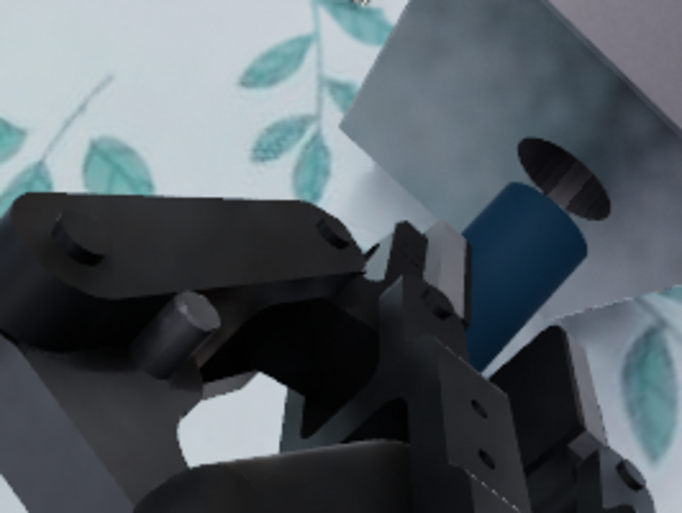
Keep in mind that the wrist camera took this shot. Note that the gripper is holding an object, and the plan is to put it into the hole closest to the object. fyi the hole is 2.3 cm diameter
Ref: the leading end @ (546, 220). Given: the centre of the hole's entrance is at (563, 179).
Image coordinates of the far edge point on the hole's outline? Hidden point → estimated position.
(548, 197)
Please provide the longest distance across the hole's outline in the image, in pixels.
116
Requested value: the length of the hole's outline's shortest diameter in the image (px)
48
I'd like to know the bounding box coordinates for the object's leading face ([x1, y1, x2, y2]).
[504, 180, 589, 259]
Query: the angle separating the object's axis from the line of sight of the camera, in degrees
69
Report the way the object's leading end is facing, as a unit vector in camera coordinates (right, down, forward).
[0.67, -0.72, 0.20]
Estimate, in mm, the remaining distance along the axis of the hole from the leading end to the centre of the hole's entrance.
8.9 mm
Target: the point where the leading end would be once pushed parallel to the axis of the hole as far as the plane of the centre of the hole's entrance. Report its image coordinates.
(573, 188)
